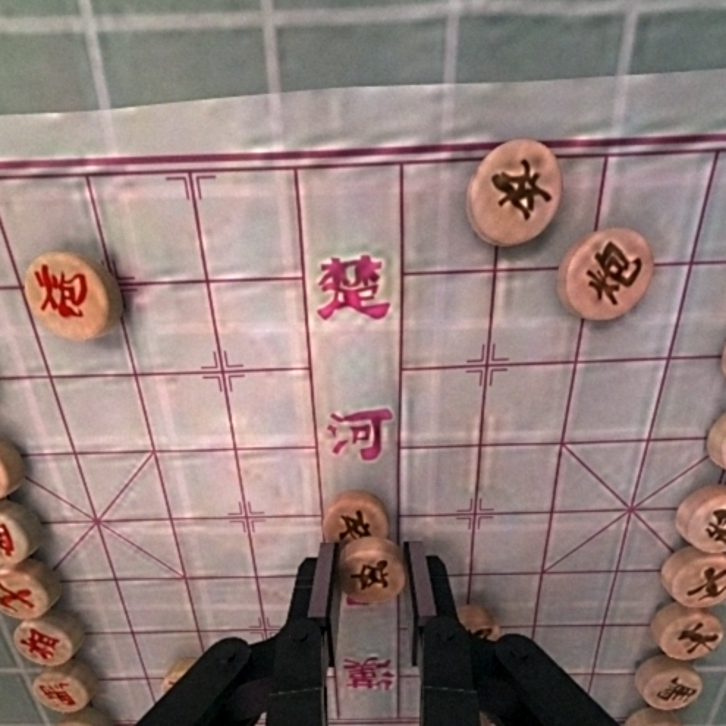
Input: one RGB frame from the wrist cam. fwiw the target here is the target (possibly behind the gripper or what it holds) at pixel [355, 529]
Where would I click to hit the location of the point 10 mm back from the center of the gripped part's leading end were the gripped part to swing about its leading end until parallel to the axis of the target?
(371, 577)
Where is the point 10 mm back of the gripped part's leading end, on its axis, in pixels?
(372, 579)
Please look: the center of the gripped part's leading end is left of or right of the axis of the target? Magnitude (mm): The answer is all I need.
Right, 7 mm
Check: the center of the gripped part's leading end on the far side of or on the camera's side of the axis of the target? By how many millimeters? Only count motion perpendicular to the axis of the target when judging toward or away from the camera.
Far side, 11 mm
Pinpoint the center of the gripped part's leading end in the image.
(372, 561)
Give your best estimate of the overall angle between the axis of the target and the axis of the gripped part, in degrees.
5 deg
